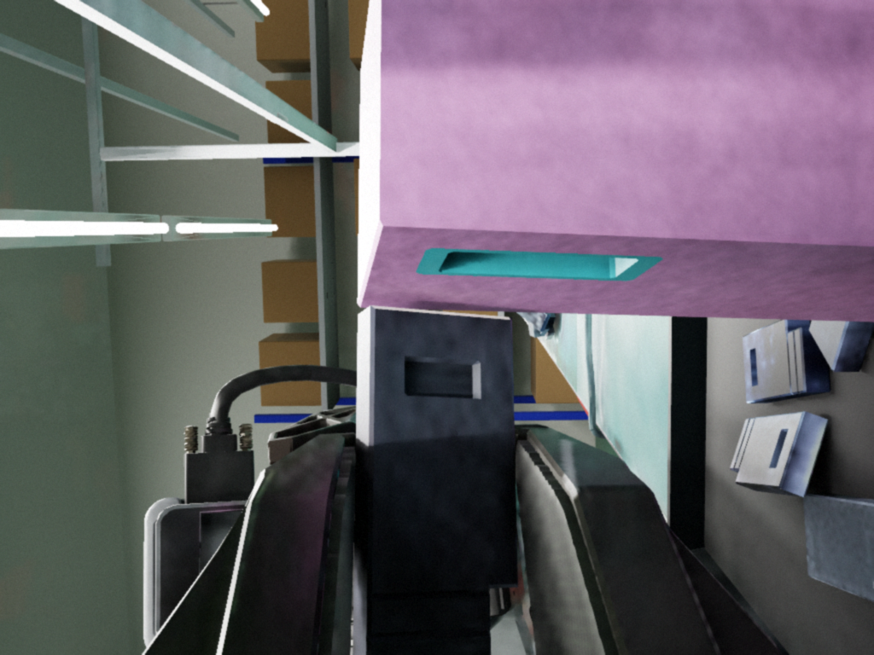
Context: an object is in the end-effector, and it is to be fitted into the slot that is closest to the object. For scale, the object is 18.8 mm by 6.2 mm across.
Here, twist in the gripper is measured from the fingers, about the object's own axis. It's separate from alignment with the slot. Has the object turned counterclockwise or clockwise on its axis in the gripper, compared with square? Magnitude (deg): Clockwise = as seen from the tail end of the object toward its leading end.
Clockwise, 18.3 degrees
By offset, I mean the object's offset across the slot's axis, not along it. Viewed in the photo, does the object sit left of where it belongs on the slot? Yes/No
Yes
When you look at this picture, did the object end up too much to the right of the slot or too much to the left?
left
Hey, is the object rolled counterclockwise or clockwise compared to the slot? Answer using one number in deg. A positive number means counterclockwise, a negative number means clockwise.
-13.1
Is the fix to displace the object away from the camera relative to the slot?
No
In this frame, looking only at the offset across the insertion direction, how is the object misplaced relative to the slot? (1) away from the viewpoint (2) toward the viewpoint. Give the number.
1
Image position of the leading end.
x=435, y=315
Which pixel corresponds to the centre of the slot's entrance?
x=536, y=265
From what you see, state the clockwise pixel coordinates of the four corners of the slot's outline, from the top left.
x=449, y=251, x=640, y=258, x=614, y=278, x=437, y=272
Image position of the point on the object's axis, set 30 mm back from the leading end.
x=436, y=562
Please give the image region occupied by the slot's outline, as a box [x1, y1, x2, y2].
[437, 251, 640, 278]
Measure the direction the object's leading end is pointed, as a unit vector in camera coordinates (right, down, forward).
[0.00, -0.98, 0.20]
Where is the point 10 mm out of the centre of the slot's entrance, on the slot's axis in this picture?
x=539, y=355
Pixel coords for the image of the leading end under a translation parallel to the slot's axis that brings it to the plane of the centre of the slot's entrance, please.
x=435, y=298
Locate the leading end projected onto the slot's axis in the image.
x=537, y=285
